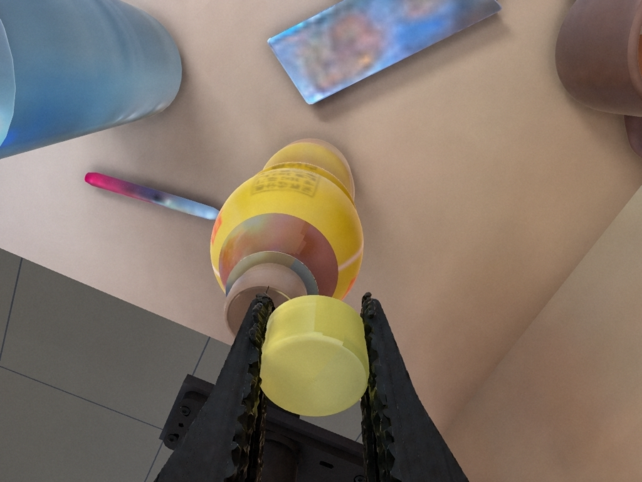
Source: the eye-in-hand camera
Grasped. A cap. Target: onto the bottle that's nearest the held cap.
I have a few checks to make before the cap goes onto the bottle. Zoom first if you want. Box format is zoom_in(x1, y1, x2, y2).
zoom_in(170, 172, 480, 482)
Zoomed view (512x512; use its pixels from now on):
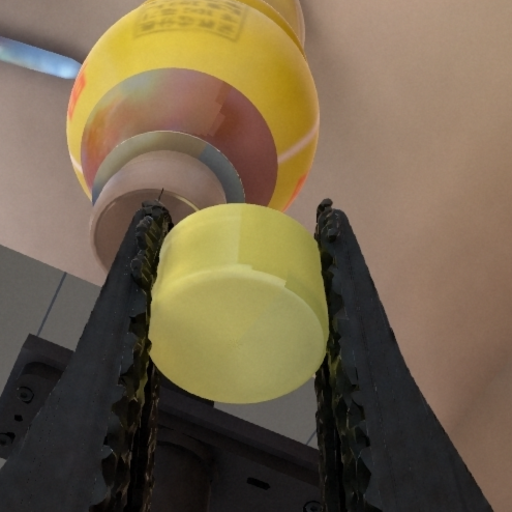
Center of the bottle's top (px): (154, 243)
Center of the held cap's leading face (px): (240, 271)
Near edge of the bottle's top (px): (165, 186)
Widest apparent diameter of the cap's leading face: 170 px
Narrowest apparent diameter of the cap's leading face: 132 px
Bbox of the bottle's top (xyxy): [89, 185, 219, 298]
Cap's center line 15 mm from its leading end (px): (236, 335)
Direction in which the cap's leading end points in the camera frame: [0.04, -0.46, 0.89]
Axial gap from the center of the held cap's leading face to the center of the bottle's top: 7 mm
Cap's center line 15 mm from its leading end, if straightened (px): (235, 326)
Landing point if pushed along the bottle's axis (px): (243, 250)
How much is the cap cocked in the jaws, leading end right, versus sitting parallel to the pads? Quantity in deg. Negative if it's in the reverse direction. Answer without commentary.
2
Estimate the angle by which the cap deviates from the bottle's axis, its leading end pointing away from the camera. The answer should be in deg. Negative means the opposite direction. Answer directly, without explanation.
-6
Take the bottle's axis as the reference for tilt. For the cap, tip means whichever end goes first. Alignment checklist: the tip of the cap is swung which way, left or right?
left
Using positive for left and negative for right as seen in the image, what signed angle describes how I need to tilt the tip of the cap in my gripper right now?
-2°
